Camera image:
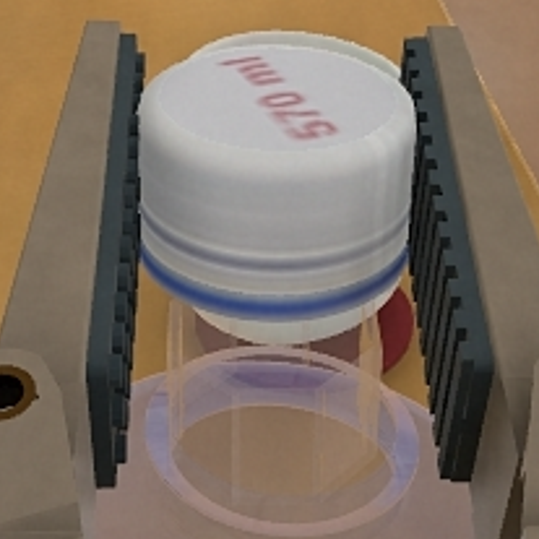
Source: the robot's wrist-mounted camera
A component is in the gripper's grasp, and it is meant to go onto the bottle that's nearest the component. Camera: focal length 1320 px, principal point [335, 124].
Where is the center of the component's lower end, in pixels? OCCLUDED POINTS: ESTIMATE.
[274, 245]
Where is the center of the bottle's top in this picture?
[272, 325]
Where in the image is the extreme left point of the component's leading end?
[138, 242]
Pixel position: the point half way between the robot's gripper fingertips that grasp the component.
[273, 95]
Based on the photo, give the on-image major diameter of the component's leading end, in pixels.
270 px
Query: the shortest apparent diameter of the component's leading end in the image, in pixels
145 px
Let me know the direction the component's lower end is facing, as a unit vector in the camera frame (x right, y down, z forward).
[-0.04, 0.89, 0.45]
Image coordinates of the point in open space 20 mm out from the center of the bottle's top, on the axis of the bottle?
[274, 191]
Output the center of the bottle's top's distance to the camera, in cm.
16.8 cm
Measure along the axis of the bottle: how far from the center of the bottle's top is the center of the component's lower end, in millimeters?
8.8 mm
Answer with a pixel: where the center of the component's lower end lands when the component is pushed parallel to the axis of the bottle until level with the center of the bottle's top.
[273, 301]
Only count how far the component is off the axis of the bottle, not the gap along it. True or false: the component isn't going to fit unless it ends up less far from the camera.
True
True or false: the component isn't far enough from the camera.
False
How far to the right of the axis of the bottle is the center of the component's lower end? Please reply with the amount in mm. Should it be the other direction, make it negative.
0.1
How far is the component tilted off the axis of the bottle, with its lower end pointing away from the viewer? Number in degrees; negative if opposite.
-3
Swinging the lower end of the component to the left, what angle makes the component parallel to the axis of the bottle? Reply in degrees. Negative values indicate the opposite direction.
-1
